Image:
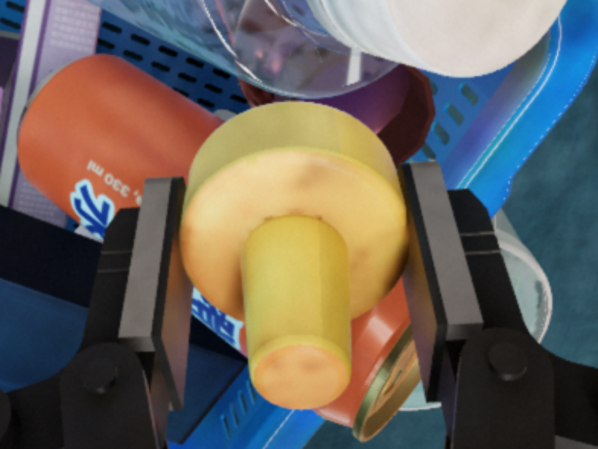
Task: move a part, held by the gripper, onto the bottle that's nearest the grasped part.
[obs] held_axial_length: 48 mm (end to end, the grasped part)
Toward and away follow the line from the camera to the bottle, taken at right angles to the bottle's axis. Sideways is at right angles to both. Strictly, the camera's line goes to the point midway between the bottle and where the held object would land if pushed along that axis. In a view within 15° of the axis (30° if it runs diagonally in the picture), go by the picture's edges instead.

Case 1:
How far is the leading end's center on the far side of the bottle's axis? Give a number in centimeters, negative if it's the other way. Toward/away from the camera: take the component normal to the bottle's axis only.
-0.78

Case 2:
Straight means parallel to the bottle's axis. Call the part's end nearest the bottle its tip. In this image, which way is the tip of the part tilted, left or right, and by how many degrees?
Right, 6 degrees

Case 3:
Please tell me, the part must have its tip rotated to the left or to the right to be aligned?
To the left.

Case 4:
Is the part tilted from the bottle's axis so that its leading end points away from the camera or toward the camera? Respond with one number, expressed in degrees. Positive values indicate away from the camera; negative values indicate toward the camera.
3

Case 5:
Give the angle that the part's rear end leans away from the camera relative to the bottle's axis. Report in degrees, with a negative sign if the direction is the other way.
-3
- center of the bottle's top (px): (360, 120)
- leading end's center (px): (291, 190)
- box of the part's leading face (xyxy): [188, 98, 395, 269]
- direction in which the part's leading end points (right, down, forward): [0.04, -0.53, 0.84]
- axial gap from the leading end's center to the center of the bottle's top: 2.73 cm
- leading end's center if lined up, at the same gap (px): (391, 188)
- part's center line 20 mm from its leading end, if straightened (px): (308, 255)
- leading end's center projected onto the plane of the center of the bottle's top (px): (273, 121)
